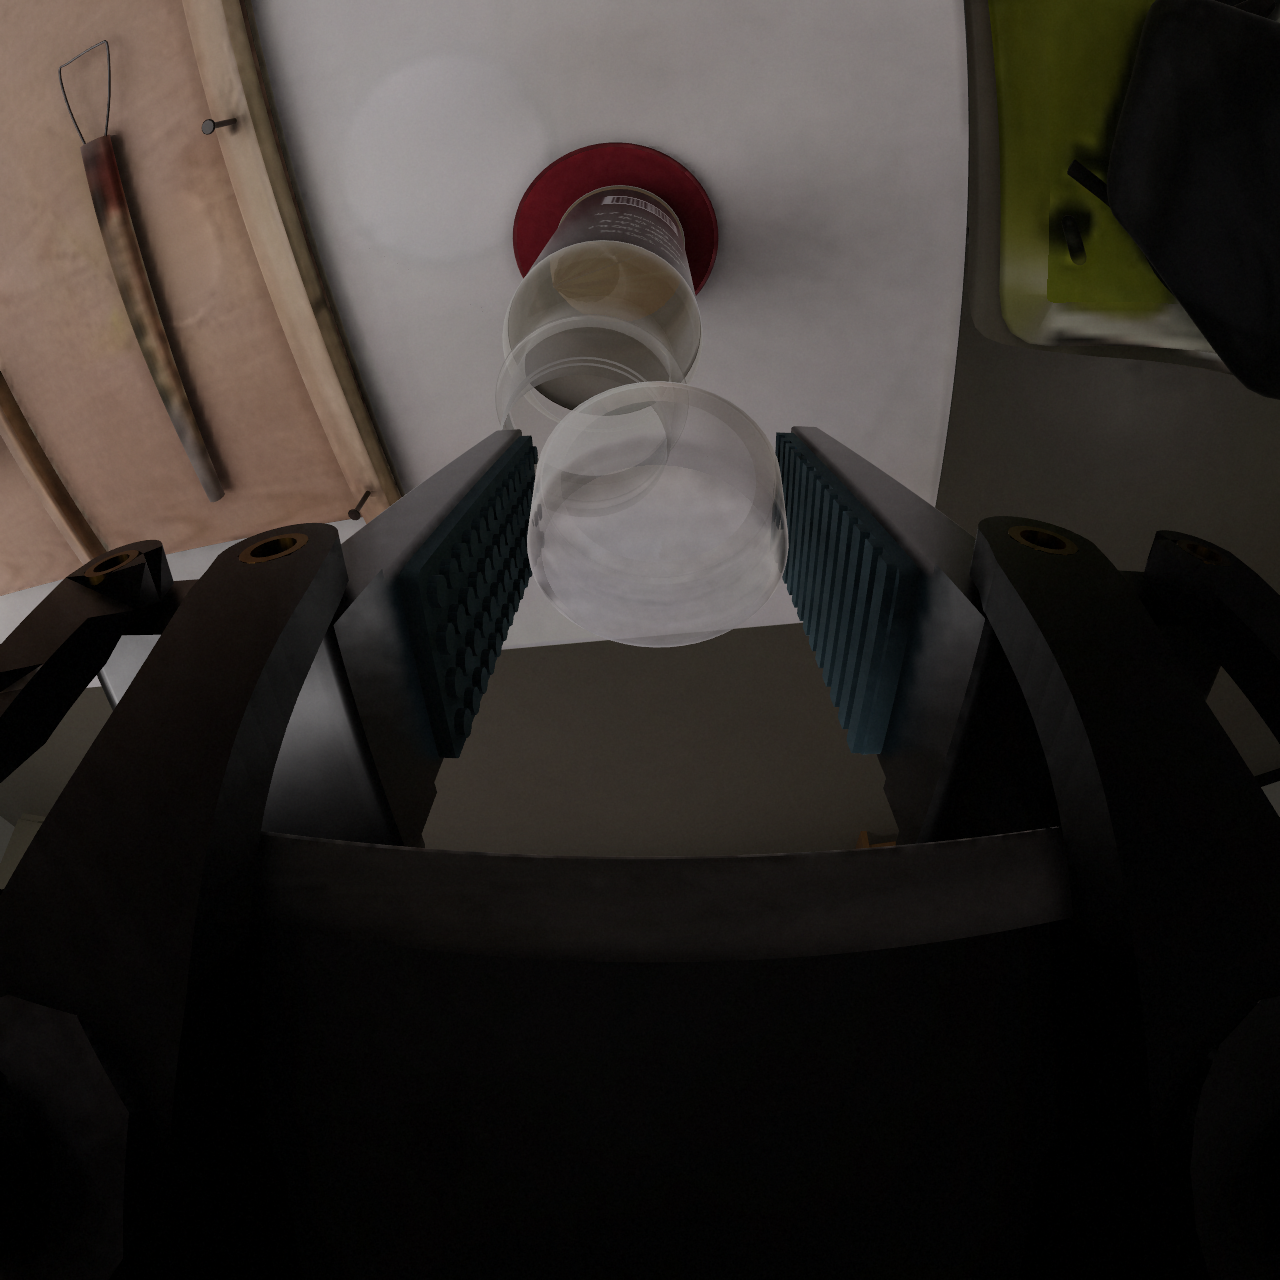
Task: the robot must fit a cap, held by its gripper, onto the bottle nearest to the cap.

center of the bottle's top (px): (584, 442)
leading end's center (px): (658, 488)
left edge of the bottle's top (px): (499, 439)
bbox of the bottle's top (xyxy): [500, 365, 669, 510]
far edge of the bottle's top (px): (582, 512)
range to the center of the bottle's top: 12.7 cm
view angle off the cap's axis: 34°
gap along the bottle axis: 16.2 mm
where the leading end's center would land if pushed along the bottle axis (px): (657, 442)
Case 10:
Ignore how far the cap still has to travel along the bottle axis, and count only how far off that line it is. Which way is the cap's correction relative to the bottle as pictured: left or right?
Left
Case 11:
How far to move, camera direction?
1.3 mm away from the camera.
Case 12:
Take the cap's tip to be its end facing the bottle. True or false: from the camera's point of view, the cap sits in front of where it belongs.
True
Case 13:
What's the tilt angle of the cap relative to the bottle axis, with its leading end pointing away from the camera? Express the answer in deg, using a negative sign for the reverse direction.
0
